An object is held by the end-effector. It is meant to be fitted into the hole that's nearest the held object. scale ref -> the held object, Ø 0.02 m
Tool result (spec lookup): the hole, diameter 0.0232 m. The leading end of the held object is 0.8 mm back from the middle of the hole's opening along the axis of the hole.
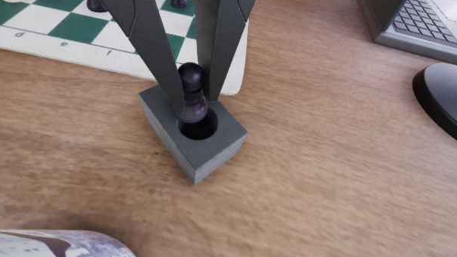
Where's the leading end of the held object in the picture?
(190, 107)
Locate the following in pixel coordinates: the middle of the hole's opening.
(197, 121)
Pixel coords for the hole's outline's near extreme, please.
(197, 140)
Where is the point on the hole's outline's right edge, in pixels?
(218, 122)
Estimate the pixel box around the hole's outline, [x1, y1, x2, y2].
[176, 104, 218, 140]
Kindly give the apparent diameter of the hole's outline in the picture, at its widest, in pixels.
42 px
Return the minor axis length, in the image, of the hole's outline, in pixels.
35 px
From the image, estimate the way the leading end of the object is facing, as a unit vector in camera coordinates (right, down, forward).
[-0.14, 0.44, 0.89]
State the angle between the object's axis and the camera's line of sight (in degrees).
33 degrees
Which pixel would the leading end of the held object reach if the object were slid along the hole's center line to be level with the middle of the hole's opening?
(190, 108)
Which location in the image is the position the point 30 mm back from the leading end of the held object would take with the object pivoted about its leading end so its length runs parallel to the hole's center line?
(190, 66)
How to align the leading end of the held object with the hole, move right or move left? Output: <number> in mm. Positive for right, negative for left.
+4.6
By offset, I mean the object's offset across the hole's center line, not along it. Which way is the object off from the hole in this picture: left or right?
left
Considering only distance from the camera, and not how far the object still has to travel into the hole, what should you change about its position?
Move it closer to the camera
